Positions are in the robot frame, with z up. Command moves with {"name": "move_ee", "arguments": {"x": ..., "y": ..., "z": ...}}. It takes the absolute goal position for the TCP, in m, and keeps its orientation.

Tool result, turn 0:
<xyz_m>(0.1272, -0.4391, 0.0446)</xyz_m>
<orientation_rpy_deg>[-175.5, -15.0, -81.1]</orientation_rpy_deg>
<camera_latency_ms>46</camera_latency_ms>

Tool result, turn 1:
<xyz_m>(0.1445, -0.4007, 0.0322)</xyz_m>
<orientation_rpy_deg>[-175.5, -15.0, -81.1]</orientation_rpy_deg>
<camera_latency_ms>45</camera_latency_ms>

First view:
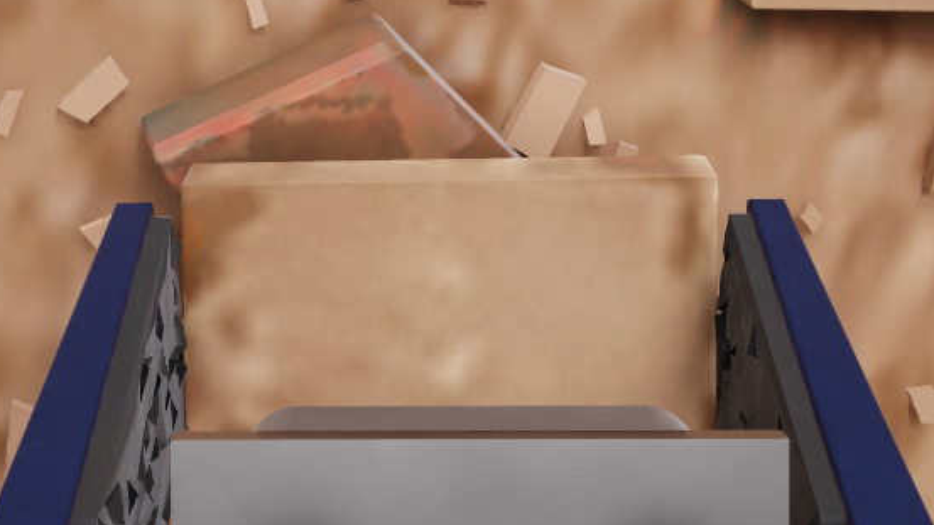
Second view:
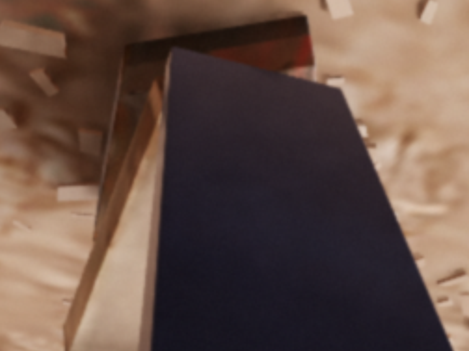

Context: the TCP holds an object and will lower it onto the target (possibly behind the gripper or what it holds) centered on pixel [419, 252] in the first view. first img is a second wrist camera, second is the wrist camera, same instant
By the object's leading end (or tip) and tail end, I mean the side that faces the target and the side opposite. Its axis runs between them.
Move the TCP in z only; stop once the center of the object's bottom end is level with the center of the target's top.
{"name": "move_ee", "arguments": {"x": 0.1445, "y": -0.4007, "z": 0.0179}}
